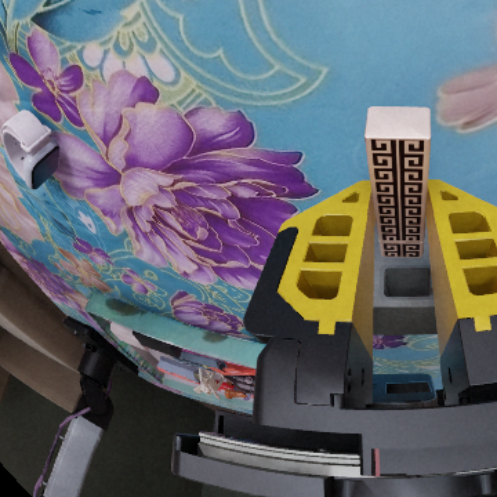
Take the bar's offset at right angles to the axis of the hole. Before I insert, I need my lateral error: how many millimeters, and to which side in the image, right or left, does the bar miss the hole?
1.7 mm, left

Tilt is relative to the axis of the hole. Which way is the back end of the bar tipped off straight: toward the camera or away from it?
The back end is tipped toward the camera.

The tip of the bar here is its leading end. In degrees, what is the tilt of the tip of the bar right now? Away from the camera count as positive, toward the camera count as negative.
+10°

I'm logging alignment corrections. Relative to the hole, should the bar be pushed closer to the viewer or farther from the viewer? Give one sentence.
It should be pushed closer to the viewer.

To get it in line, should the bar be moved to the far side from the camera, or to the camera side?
To the camera side, 7.3 mm.

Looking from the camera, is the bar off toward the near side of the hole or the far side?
Far side
